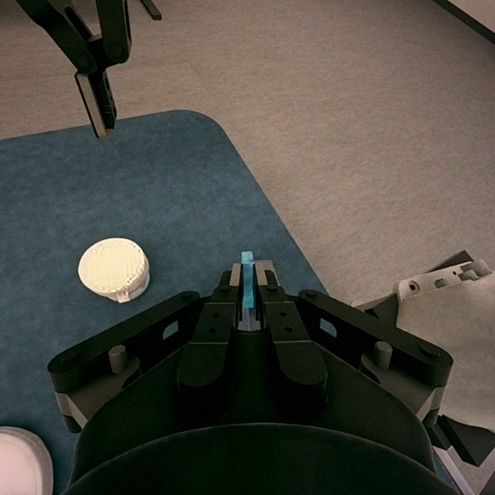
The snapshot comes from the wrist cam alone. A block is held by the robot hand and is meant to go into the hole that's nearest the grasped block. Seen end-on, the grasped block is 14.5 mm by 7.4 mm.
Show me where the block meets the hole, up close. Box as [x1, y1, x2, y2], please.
[200, 220, 300, 320]
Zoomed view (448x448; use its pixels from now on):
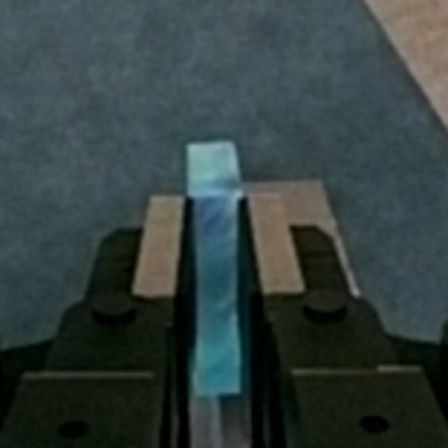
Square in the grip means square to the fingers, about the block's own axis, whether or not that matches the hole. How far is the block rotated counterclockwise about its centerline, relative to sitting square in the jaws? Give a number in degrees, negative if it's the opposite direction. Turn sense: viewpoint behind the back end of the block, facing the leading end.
4.0
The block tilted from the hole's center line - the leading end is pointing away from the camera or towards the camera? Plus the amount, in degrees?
away, 7.3 deg
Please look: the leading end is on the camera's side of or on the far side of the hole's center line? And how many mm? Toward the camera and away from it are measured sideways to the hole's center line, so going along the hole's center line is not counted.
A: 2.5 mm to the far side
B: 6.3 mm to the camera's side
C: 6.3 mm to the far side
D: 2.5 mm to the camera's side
C
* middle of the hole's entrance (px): (265, 408)
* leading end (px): (214, 364)
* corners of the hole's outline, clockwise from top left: (235, 379), (286, 376), (298, 439), (242, 442)
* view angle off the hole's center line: 50.3 deg
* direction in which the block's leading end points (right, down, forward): [0.00, 0.85, 0.53]
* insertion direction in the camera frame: [0.01, 0.91, 0.41]
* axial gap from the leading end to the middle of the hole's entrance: 4.2 mm
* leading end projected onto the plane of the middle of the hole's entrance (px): (214, 384)
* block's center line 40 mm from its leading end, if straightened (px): (212, 161)
